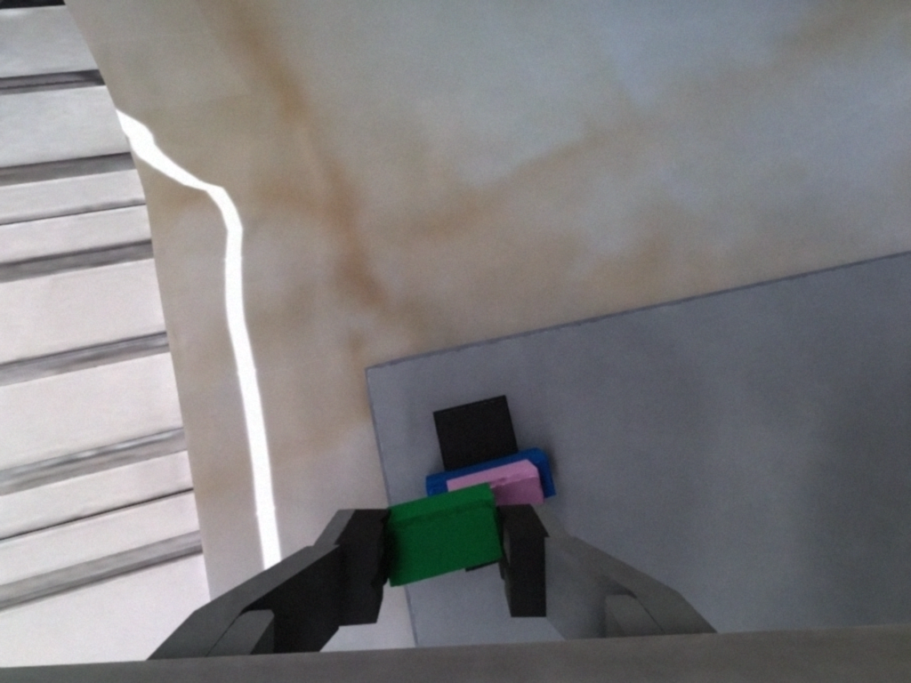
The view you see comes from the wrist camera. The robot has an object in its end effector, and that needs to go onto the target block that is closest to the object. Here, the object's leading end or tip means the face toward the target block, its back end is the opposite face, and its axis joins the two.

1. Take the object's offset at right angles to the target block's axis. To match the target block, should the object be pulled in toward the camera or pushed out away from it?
Pushed out
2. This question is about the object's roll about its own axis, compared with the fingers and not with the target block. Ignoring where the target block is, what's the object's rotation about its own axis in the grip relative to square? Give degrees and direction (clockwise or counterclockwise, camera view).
12.3° counterclockwise
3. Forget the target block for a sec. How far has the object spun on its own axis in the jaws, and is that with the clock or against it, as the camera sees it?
12.3 degrees against the clock
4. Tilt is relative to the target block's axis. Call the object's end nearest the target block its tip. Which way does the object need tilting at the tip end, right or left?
Left
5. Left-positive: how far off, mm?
18.6 mm
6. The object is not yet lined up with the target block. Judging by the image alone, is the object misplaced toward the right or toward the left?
Toward the left
